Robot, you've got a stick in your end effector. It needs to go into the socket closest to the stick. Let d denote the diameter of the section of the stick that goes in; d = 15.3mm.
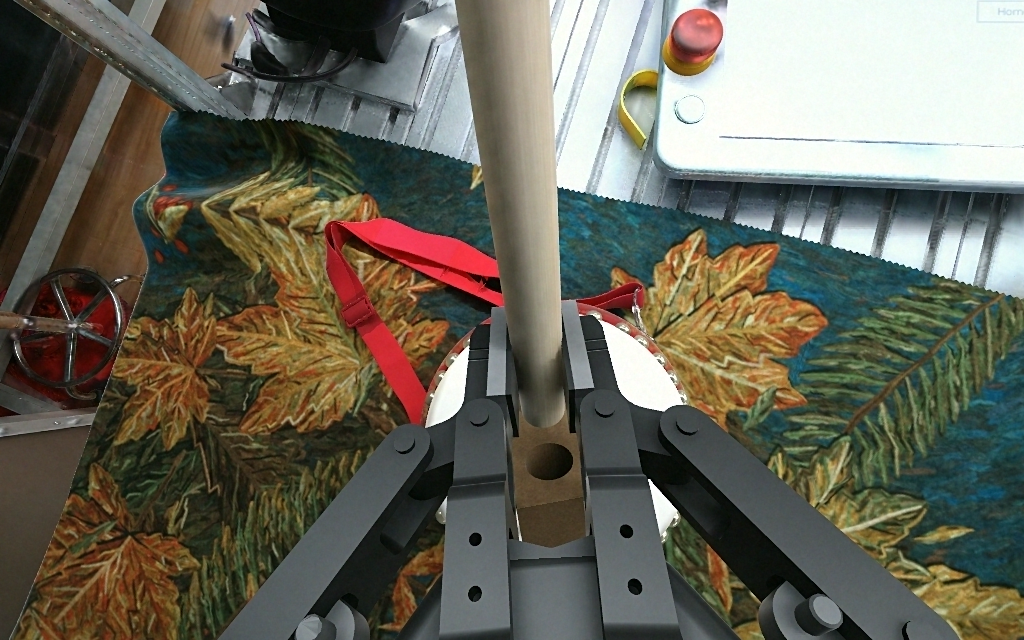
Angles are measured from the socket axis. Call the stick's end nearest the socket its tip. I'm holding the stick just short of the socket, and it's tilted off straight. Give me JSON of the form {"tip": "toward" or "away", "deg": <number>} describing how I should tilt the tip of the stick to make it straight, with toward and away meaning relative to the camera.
{"tip": "toward", "deg": 14}
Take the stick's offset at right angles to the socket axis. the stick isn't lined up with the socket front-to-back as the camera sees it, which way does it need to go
back, away from the camera
